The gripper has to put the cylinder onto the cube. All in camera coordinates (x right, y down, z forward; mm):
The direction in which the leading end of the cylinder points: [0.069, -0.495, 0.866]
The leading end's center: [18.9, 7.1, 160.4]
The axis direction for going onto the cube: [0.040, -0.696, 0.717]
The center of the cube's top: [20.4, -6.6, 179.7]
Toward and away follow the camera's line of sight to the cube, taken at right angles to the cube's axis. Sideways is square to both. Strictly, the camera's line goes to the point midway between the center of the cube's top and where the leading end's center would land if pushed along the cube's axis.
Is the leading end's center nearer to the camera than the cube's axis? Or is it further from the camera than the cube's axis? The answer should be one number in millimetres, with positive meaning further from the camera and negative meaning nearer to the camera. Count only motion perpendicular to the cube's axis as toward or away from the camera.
-4

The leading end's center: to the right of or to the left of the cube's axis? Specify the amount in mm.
0 mm

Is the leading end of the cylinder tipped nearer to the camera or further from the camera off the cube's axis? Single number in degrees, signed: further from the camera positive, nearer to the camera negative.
14
